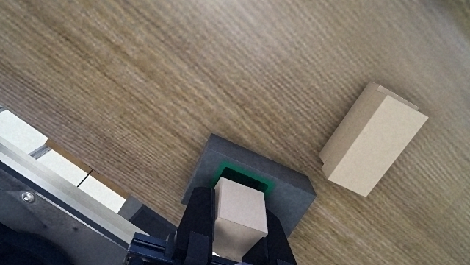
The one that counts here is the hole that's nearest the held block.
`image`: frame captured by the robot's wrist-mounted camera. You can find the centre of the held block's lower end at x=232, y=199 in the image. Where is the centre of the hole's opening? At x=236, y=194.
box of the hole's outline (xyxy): [205, 166, 269, 220]
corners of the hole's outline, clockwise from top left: x=224, y=166, x=269, y=185, x=248, y=220, x=205, y=202
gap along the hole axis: 6.0 mm
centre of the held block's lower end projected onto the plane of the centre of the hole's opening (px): x=232, y=194
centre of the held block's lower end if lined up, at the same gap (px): x=236, y=199
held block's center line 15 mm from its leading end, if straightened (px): x=232, y=214
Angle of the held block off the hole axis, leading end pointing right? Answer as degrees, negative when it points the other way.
0
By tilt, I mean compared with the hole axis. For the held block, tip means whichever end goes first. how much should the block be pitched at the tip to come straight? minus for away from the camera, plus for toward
-13°
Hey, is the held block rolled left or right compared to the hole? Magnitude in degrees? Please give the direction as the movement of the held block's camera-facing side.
1 degree right
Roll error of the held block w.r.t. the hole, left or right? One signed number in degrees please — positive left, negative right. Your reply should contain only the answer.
-1
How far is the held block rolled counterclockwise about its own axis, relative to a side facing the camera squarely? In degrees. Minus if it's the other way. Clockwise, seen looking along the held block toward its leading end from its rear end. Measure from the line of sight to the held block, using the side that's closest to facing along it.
-26
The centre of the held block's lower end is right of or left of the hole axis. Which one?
left
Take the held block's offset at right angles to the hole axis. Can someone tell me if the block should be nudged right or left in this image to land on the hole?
It should be nudged right.
